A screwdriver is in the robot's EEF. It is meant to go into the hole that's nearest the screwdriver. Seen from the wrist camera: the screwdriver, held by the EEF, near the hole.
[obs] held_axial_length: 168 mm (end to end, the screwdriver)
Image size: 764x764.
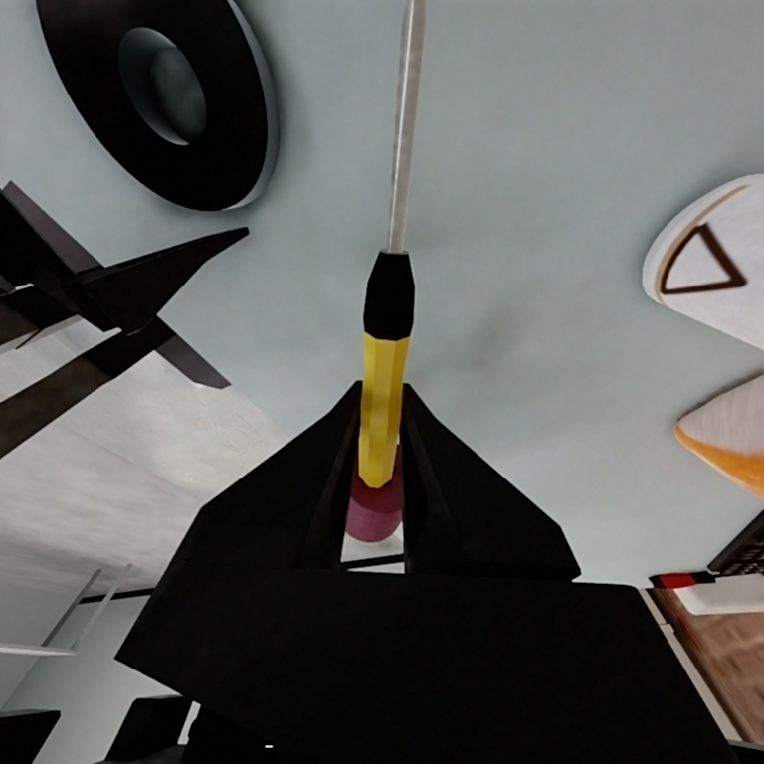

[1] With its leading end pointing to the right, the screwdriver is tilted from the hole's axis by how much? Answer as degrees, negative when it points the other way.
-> 8
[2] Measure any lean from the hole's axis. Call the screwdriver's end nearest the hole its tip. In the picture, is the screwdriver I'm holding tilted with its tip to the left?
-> No
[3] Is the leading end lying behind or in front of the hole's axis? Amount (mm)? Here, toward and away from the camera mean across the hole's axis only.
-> 7.7 mm in front
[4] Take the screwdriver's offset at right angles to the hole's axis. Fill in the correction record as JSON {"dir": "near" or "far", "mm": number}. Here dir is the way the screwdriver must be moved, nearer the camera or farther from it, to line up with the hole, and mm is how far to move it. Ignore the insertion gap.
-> {"dir": "far", "mm": 7.7}
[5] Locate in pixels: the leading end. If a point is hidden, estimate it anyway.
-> (375, 478)
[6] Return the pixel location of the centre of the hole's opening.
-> (381, 470)
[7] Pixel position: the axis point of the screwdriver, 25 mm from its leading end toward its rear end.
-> (377, 452)
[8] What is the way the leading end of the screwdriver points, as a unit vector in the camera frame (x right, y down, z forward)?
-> [-0.06, 0.78, 0.62]
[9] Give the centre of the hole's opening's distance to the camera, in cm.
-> 16.3 cm
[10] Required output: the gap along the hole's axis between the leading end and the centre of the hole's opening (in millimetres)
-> 1.8
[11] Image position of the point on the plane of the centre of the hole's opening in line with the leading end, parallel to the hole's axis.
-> (374, 480)
